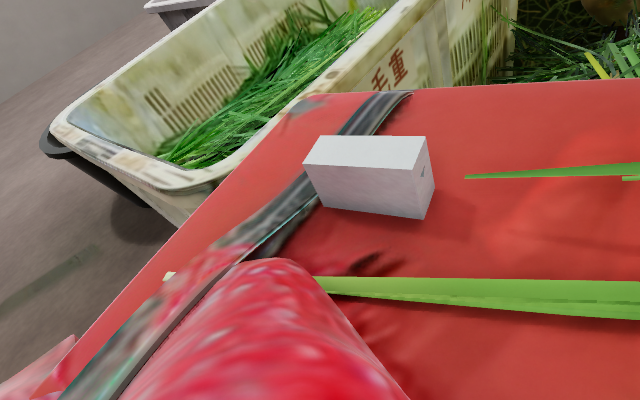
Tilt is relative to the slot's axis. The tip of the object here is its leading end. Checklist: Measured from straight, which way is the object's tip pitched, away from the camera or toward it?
The tip is pitched 5.5° away from the camera.
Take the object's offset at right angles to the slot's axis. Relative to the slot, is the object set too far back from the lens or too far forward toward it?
Too far forward toward the lens, 3.6 mm.
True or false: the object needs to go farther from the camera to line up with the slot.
True
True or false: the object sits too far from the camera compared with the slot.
False
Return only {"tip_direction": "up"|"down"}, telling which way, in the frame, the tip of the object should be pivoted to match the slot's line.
{"tip_direction": "up"}
